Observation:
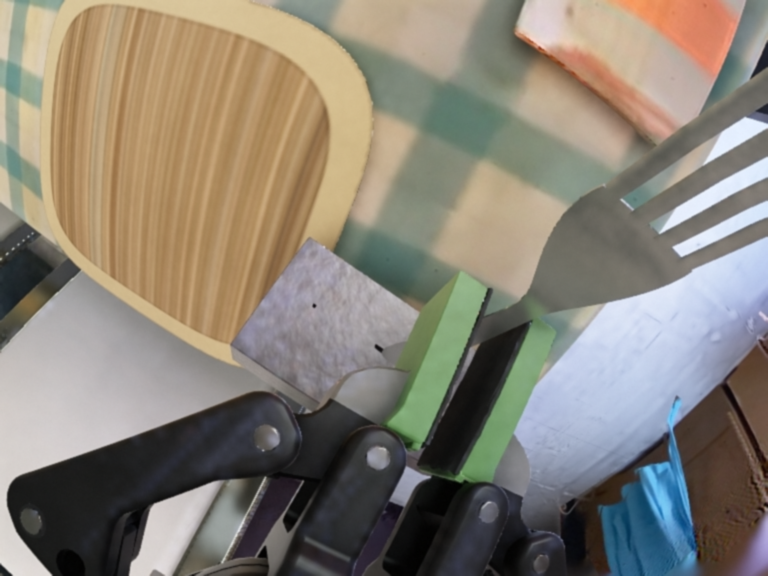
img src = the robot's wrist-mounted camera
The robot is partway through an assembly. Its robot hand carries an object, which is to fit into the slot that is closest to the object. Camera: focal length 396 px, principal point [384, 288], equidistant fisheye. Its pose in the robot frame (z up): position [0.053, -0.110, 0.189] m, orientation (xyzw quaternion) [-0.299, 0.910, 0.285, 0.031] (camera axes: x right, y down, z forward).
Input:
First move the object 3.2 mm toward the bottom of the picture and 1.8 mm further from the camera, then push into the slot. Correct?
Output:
Not yet. That move goes the wrong way. Swing the object's rear end 5.1 deg further from the camera, pivoting on its leading end. Move the object 3.2 mm toward the top of the picture and 1.8 mm further from the camera. Then push it straight in.
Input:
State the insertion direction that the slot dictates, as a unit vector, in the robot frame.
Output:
[0.00, 0.86, -0.50]
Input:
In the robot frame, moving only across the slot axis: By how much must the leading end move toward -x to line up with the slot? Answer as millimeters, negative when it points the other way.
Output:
-1.5
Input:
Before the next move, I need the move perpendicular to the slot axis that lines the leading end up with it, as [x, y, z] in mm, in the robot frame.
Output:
[1.5, -1.7, -2.9]
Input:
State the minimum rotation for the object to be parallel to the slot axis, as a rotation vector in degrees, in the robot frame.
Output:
[4, -2, -3]
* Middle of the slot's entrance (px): [389, 355]
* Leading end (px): [391, 362]
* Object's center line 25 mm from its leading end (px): [408, 354]
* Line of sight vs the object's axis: 17.4 deg
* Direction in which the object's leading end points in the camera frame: [-0.26, 0.30, 0.92]
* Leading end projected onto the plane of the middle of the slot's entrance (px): [388, 363]
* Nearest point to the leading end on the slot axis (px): [391, 354]
